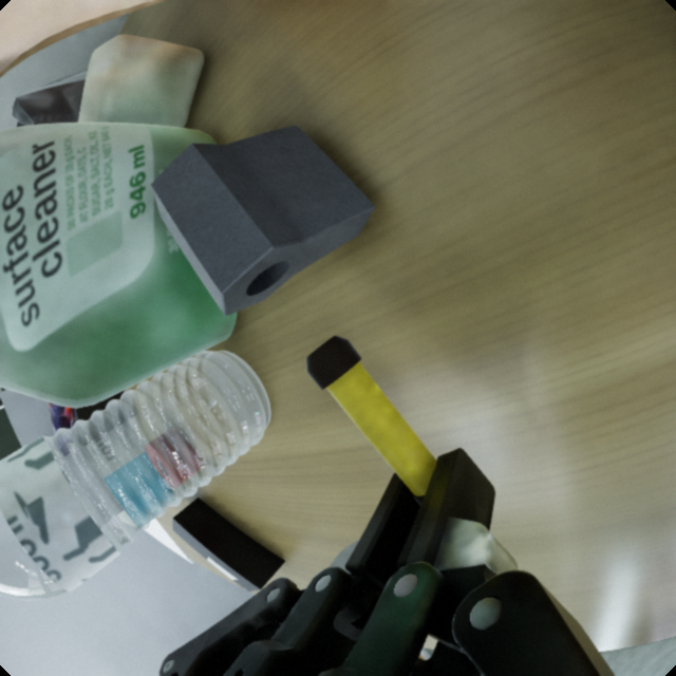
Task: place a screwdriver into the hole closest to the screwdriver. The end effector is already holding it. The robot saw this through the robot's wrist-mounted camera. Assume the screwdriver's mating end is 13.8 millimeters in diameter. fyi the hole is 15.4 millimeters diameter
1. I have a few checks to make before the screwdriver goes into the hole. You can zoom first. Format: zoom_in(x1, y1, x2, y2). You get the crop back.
zoom_in(180, 250, 510, 580)
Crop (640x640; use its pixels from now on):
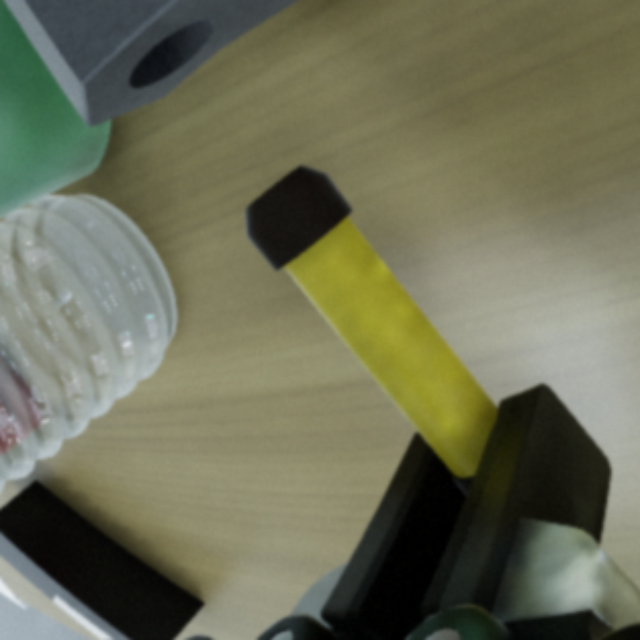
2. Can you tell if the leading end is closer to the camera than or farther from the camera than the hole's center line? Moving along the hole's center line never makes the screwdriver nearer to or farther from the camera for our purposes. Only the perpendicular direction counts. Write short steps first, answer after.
Leading end at [273, 187], hole at [171, 54]
Gap along the axis ≈ 25.0 mm
Pushed straight in, it lands at [167, 47]
Its miss has a component of 8.5 px closer to the camera
Scale that way ≈ 2.14 px/mm
Offset = 8.5 / 2.14 = 4.0 mm
=> closer
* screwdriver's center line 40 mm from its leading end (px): [446, 405]
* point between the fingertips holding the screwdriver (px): [514, 447]
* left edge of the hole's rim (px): [130, 86]
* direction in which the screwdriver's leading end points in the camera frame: [-0.62, -0.78, 0.03]
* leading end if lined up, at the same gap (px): [273, 188]
